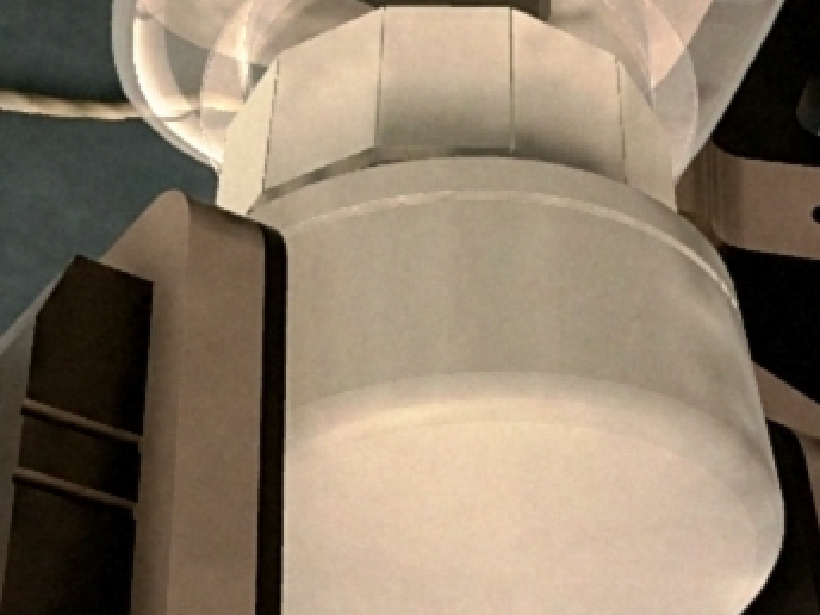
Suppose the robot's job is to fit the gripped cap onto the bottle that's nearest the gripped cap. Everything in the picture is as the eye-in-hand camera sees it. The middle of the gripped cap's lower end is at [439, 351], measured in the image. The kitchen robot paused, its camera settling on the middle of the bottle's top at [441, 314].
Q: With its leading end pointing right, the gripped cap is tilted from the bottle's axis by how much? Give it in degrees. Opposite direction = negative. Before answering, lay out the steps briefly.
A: Leading end at [439, 351]
10 mm back along its center line: [453, 474]
If it were straight, that would be at [436, 468]
The difference has a component of 17.3 px right
At about 15.28 px/mm, that's 17.3 / 15.28 = 1.1 mm
Its rear end leans asin(1.1 / 10) = 6° that way, so its leading end points left
Final answer: -6

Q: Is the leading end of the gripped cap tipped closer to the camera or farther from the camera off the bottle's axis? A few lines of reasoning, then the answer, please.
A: If it were straight, the gripped cap would be seen about 50° from end-on
It's seen about 54° from end-on
Its rear end leans 54 - 50 = 4° farther from the camera, so its leading end points closer to the camera
Final answer: Closer

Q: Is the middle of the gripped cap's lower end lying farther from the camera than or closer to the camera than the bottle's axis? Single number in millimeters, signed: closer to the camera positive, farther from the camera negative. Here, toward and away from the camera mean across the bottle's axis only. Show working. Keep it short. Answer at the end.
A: Leading end at [439, 351], bottle at [441, 314]
Gap along the axis ≈ 6.3 mm
Pushed straight on, it lands at [441, 284]
Its miss has a component of 29.6 px closer to the camera
Scale that way ≈ 9.11 px/mm
Offset = 29.6 / 9.11 = 3.2 mm
Final answer: 3.2

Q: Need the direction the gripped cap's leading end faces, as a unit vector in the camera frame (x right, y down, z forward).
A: [-0.02, -0.76, 0.65]

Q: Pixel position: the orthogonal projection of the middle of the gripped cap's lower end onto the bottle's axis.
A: [439, 381]
